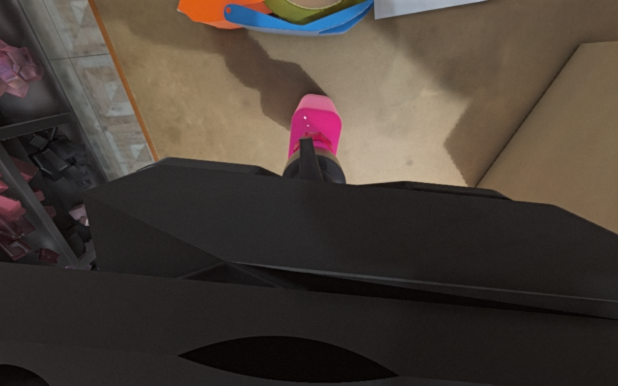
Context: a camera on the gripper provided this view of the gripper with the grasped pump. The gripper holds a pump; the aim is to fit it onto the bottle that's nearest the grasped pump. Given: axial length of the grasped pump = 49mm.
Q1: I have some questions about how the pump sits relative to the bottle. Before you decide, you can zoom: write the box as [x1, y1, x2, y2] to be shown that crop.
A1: [260, 110, 370, 220]
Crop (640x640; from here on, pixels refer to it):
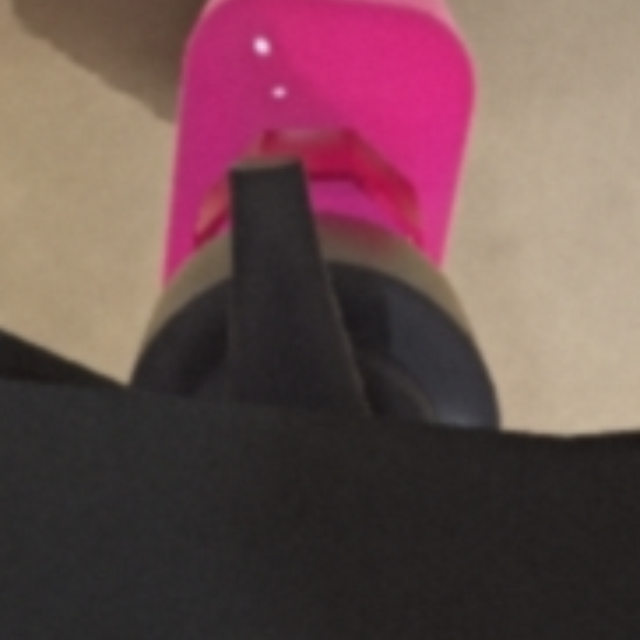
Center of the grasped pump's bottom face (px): (308, 376)
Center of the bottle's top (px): (310, 281)
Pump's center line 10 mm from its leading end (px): (309, 407)
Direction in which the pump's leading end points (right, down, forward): [0.00, -0.38, 0.93]
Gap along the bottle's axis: 28.5 mm
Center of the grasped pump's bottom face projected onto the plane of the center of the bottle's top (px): (312, 282)
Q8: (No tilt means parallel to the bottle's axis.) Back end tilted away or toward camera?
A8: toward
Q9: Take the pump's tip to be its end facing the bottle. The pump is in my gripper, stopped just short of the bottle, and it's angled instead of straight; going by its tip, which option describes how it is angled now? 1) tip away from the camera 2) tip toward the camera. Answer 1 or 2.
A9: 1
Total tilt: 6°
